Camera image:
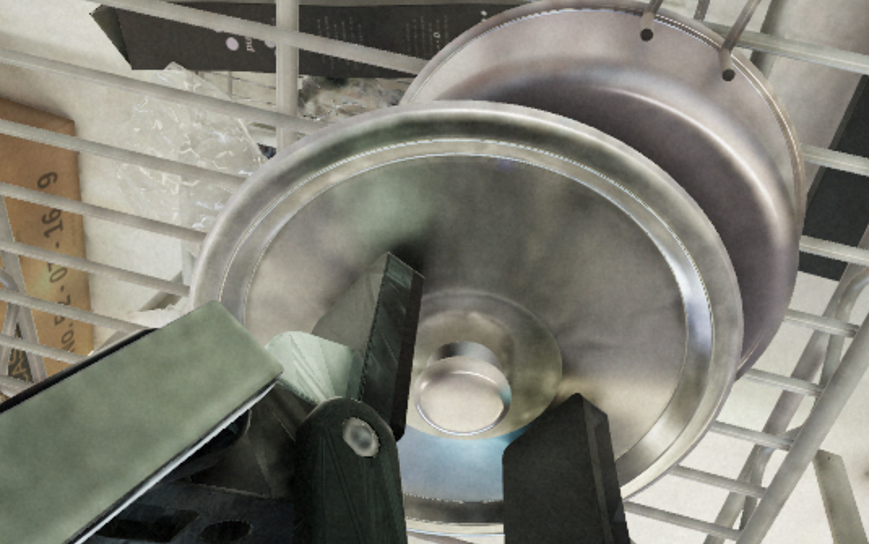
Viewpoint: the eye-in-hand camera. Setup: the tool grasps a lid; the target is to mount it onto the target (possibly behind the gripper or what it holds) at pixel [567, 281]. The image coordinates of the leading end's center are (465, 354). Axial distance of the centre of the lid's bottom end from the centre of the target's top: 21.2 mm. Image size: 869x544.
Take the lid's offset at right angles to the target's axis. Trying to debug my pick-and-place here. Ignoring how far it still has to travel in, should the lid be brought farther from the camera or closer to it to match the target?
Closer

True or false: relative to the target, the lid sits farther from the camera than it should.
True

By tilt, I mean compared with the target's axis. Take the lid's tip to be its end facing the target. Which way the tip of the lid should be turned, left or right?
It should be turned to the right.
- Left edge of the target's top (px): (368, 226)
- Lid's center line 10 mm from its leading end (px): (462, 391)
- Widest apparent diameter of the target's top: 424 px
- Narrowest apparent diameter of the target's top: 357 px
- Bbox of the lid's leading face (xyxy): [236, 141, 697, 503]
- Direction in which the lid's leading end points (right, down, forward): [0.03, -0.57, 0.82]
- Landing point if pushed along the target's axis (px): (487, 293)
